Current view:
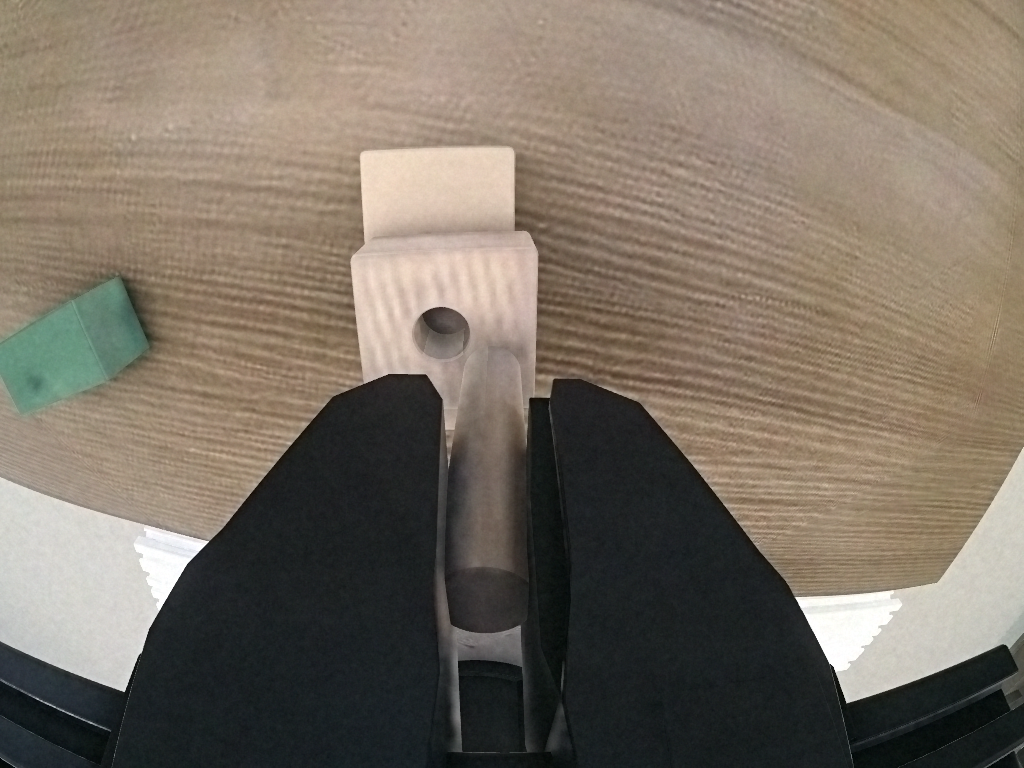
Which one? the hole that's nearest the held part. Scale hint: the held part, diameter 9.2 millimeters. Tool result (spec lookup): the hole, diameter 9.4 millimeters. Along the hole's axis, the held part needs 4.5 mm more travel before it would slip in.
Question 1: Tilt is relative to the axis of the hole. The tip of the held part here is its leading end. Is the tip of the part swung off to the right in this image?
Yes.

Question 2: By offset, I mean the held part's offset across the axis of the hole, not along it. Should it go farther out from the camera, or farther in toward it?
Farther in toward the camera, 3.7 mm.

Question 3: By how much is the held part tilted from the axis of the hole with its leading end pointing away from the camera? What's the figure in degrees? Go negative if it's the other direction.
0
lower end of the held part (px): [492, 371]
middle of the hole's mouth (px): [441, 335]
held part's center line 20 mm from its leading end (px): [489, 436]
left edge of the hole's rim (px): [412, 333]
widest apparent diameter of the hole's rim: 58 px
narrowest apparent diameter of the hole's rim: 53 px
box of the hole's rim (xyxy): [412, 308, 470, 361]
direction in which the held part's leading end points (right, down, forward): [-0.02, -0.44, 0.90]
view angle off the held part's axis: 25 degrees
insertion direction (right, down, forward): [-0.04, -0.45, 0.89]
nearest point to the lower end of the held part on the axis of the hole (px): [439, 345]
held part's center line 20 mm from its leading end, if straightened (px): [493, 437]
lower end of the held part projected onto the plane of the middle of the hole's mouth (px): [491, 360]
